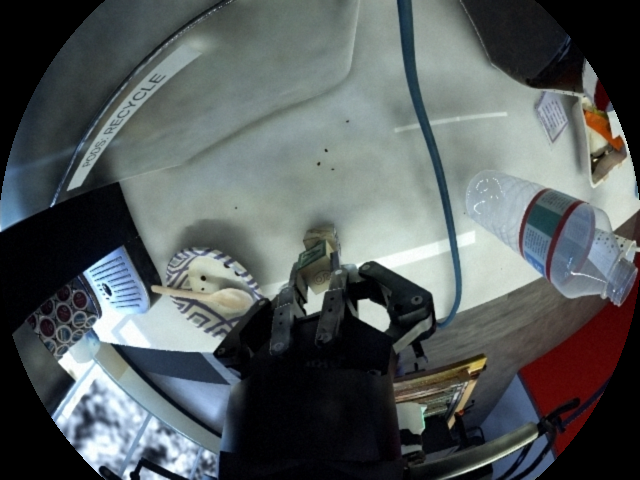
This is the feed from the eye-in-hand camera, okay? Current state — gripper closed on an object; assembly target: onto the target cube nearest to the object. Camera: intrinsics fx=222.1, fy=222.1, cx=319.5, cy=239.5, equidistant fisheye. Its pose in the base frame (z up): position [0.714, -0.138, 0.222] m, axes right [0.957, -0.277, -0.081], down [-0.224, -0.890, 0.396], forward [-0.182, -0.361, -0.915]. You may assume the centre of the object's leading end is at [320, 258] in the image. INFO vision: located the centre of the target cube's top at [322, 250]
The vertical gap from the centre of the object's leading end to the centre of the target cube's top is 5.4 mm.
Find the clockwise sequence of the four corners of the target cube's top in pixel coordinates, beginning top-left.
[302, 240], [333, 232], [341, 261], [311, 267]
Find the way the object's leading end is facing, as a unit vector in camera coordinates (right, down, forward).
[0.02, -0.41, 0.91]
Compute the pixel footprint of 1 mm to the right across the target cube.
1.0
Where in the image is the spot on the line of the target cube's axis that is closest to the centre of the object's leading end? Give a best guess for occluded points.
[321, 253]
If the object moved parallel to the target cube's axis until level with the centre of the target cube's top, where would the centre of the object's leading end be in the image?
[321, 256]
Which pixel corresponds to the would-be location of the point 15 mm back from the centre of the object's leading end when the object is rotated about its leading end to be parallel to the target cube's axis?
[319, 266]
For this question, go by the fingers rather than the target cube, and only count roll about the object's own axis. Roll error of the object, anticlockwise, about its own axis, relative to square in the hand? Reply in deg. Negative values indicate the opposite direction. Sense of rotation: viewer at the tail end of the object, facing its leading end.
8
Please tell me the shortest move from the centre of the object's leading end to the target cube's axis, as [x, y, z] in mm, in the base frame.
[2.6, 5.2, 0.0]
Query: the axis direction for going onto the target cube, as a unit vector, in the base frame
[0.00, 0.00, -1.00]
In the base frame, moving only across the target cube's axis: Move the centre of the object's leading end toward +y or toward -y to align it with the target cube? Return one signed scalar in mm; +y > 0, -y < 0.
5.2
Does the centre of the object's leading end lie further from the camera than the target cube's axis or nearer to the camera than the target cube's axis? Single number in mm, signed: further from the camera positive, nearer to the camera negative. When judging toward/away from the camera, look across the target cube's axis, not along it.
5.8
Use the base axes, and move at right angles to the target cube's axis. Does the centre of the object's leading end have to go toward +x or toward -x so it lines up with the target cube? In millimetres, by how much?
+x, 2.6 mm
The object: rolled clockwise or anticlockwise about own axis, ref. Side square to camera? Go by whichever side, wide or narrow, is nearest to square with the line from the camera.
anticlockwise
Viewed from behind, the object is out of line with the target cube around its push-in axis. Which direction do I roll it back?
Clockwise
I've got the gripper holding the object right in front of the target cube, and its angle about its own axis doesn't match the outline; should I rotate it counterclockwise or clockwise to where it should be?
Rotate it 16° clockwise.
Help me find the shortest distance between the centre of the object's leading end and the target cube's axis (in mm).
5.8 mm
